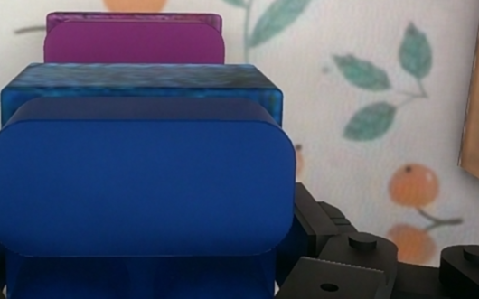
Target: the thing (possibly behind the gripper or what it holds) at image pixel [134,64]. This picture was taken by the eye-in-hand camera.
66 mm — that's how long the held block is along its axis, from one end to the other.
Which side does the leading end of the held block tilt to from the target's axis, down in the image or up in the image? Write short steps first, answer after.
Leading end at x=142, y=174
50 mm back along its center line: x=142, y=250
If it were straight, that would be at x=145, y=239
The difference has a component of 10.4 px down in the image
At about 4.67 px/mm, that's 10.4 / 4.67 = 2.2 mm
Its back end leans asin(2.2 / 50) = 3° that way, so its leading end points up in the image
Final answer: Up
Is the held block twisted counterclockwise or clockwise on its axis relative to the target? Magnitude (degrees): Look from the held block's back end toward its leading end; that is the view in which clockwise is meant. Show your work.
Across its leading end, its midline runs from x=29, y=174 to x=253, y=173
Matched to the target, that would run from x=29, y=174 to x=253, y=174
So it's rolled about 0°
Final answer: 0°
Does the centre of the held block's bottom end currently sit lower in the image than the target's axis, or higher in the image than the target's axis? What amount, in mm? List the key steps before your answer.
Leading end at x=142, y=174, target at x=134, y=64
Gap along the axis ≈ 34.1 mm
Pushed straight on, it lands at x=140, y=146
Its miss has a component of 82.2 px down in the image
Scale that way ≈ 3.02 px/mm
Offset = 82.2 / 3.02 = 27.2 mm
Final answer: Lower, 27.2 mm
